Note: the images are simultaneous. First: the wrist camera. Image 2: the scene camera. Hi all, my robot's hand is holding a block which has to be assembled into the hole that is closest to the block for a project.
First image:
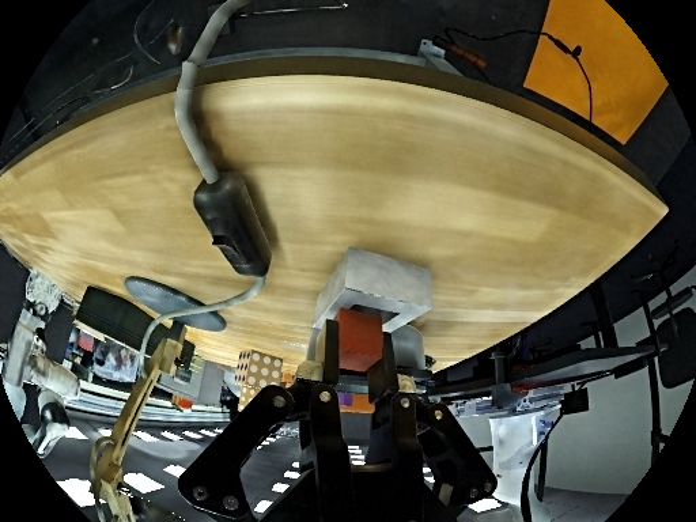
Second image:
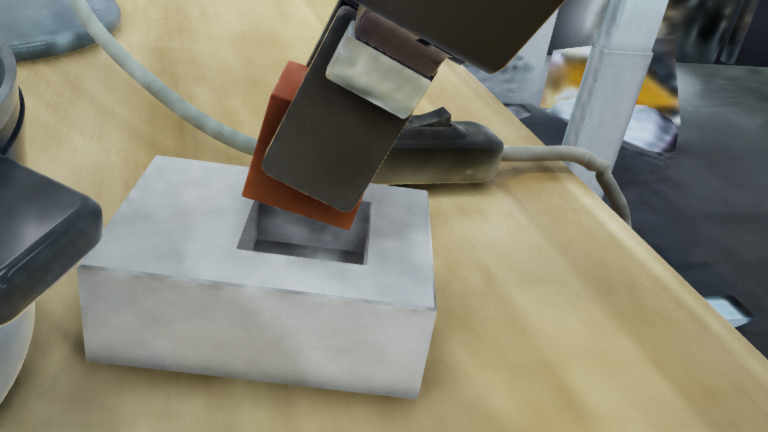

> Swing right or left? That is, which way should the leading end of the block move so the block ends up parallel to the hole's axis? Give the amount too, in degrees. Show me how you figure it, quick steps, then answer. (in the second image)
Leading end at (302, 189)
10 mm back along its center line: (314, 153)
If it were straight, that would be at (306, 152)
The difference has a component of 8.9 px right
At about 4.32 px/mm, that's 8.9 / 4.32 = 2.1 mm
Its back end leans asin(2.1 / 10) = 12° that way, so its leading end points left
Answer: 12 degrees right
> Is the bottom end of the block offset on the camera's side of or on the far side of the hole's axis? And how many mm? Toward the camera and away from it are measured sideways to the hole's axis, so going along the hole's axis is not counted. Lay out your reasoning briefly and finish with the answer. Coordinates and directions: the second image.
The second image: leading end at (302, 189), hole at (309, 223)
The first image: leading end at (353, 322), hole at (368, 316)
Let g be the gap along the axis, d the offset away from the second image's camera, and s the offset to the right in the second image
s ≈ -2.3 mm
In the second image it looks 8.0 mm out along the axis: 0.85 g + 0.52 d = 8.0
In the first image it looks -8.4 mm across the axis (right is positive): -0.95 d + 0.32 s = -8.4
Solving: g = 4.5 mm, d = 8.1 mm
Answer: 8.1 mm to the far side
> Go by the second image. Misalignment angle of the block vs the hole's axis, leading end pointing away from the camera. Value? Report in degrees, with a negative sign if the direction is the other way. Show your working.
Leading end at (302, 189)
10 mm back along its center line: (314, 153)
If it were straight, that would be at (306, 152)
The difference has a component of 0.2 px away from the camera
At about 1.86 px/mm, that's 0.2 / 1.86 = 0.1 mm
Its back end leans asin(0.1 / 10) = 1° that way, so its leading end points towards the camera
Answer: -1
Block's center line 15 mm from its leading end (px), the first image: (352, 345)
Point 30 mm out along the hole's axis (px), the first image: (365, 365)
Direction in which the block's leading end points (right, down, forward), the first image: [0.05, -0.71, 0.70]
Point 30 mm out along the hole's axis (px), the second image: (321, 103)
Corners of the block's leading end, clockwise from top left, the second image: (260, 152), (355, 183), (349, 231), (240, 197)
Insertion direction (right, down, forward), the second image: [-0.14, 0.86, 0.50]
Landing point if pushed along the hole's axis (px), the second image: (301, 205)
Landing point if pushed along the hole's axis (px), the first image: (354, 315)
